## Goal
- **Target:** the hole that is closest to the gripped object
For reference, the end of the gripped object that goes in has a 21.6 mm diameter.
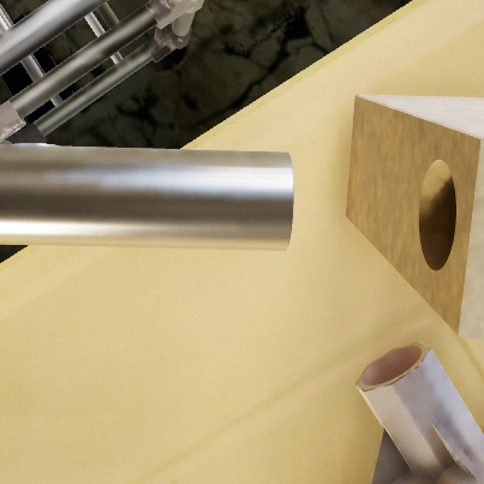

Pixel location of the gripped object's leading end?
(287, 201)
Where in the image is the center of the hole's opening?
(436, 215)
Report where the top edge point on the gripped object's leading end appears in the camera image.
(288, 152)
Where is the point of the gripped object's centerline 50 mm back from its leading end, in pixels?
(57, 196)
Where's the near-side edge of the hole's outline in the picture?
(456, 216)
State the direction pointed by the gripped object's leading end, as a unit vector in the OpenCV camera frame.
[1.00, 0.02, 0.01]
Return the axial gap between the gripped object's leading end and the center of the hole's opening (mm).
34 mm
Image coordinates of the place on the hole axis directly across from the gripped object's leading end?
(285, 212)
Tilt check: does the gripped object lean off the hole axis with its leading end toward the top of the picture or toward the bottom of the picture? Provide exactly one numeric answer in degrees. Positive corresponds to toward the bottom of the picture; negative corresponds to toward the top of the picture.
0
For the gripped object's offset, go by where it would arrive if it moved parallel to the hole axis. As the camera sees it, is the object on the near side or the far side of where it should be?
the near side
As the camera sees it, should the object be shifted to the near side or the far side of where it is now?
the far side
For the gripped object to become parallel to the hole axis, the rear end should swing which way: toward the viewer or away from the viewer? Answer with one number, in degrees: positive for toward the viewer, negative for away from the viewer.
1
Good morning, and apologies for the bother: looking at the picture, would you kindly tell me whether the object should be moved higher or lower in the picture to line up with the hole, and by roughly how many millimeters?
Lower, by 2 mm
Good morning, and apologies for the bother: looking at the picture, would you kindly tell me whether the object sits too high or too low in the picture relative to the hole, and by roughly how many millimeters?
Too high, by 2 mm
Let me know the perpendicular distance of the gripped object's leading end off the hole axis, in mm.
3 mm
